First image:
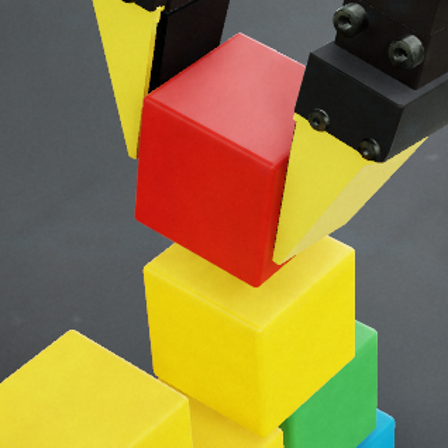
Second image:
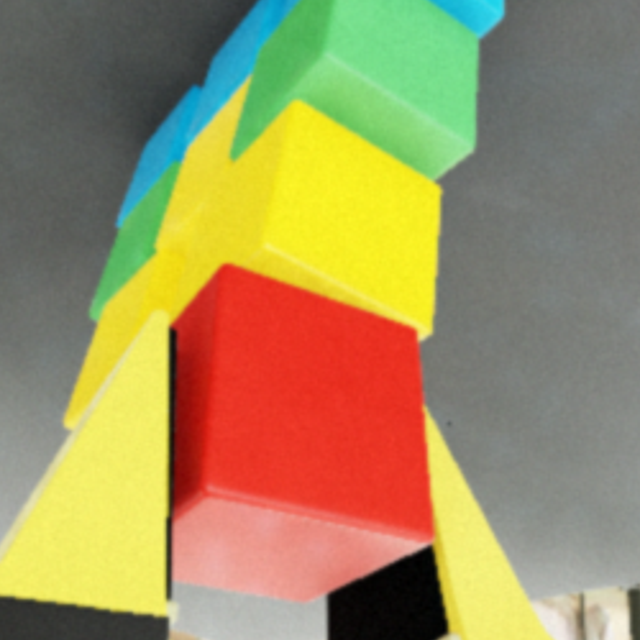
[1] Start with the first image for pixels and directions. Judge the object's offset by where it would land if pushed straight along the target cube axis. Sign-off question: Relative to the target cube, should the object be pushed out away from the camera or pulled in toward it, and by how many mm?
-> In toward the camera, 5.4 mm
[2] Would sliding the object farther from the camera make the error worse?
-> Yes
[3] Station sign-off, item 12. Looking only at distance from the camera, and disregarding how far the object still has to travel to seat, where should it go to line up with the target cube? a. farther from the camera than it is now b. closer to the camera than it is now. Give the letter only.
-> b
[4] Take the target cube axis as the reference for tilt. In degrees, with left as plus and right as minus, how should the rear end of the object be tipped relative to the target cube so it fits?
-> +8°
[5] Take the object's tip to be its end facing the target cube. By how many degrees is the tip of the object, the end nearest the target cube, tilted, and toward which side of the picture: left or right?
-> 8° to the left
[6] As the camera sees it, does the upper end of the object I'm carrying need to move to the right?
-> No
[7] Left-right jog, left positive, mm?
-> -1.3 mm
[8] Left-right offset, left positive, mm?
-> 1.3 mm
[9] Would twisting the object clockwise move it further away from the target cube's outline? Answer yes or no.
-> No
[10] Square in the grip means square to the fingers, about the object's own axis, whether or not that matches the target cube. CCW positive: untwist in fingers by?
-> -2°
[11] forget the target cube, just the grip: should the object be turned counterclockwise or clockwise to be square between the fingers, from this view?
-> clockwise
